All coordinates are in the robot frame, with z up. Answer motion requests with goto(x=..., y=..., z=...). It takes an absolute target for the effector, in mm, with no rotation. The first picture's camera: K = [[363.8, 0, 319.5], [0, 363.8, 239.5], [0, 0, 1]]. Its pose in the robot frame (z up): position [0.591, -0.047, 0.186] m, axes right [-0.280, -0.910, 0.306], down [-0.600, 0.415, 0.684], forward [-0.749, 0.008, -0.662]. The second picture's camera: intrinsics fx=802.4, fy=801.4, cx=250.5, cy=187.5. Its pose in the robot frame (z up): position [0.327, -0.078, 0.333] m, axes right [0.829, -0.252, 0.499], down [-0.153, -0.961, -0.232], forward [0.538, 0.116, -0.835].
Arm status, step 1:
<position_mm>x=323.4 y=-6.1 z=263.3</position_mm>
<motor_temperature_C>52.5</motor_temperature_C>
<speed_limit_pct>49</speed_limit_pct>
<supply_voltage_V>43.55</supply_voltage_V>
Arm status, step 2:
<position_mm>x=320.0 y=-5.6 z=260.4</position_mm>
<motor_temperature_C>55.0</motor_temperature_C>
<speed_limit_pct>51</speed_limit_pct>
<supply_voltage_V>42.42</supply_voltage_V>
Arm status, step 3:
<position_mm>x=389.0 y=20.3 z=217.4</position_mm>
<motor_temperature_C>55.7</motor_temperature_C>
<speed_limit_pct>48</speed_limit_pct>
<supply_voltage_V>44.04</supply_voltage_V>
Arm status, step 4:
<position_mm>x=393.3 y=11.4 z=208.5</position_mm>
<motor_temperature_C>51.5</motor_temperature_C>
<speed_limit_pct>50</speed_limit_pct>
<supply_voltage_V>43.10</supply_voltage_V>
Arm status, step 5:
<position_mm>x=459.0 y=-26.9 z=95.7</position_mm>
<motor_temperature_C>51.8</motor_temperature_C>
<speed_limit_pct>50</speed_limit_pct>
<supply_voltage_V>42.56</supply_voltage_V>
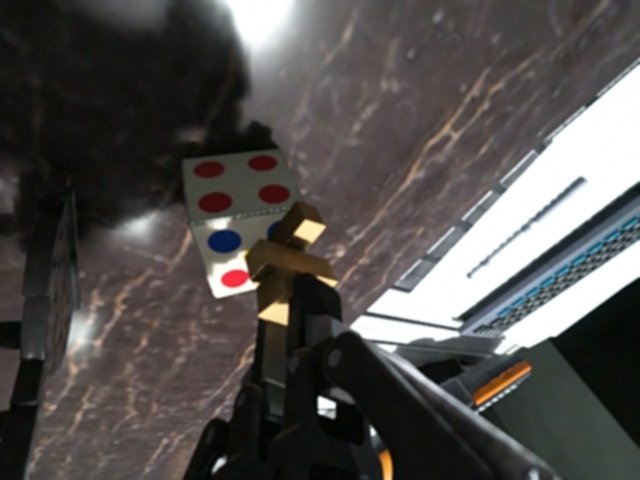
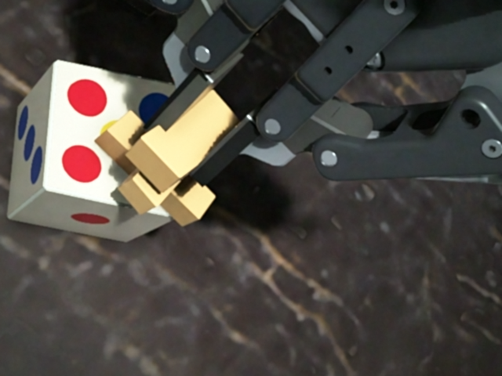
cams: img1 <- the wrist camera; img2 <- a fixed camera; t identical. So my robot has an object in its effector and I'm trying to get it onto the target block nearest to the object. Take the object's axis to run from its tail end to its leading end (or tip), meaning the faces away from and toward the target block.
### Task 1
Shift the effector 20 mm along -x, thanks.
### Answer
goto(x=439.0, y=-26.9, z=95.7)
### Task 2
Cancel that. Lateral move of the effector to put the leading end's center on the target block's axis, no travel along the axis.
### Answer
goto(x=461.3, y=-28.0, z=95.7)
